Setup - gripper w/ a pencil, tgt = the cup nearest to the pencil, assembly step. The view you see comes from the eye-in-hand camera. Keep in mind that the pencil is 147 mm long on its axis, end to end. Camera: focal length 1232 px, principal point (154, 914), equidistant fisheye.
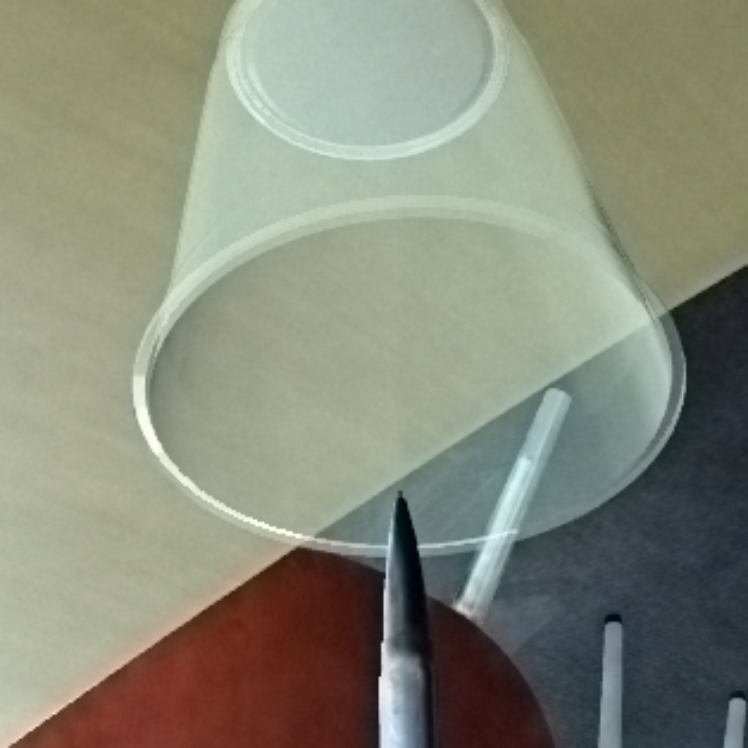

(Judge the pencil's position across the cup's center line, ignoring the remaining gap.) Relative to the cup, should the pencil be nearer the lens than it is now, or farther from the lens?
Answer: Farther
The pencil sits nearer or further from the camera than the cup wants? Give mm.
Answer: Nearer, 6.3 mm.
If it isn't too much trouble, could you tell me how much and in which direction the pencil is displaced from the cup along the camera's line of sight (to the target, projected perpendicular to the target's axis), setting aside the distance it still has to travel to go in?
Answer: 6.3 mm toward the camera
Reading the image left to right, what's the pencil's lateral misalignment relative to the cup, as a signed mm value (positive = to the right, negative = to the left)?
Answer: -3.6 mm
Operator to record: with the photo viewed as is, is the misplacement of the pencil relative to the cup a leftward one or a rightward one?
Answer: Leftward
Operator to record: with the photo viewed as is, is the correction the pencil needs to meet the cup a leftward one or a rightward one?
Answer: Rightward
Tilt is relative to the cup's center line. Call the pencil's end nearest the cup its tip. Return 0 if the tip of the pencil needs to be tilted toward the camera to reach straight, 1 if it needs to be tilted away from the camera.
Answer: 1
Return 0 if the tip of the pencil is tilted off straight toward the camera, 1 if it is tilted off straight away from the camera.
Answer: 0
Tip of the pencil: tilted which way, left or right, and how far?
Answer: 3° to the right
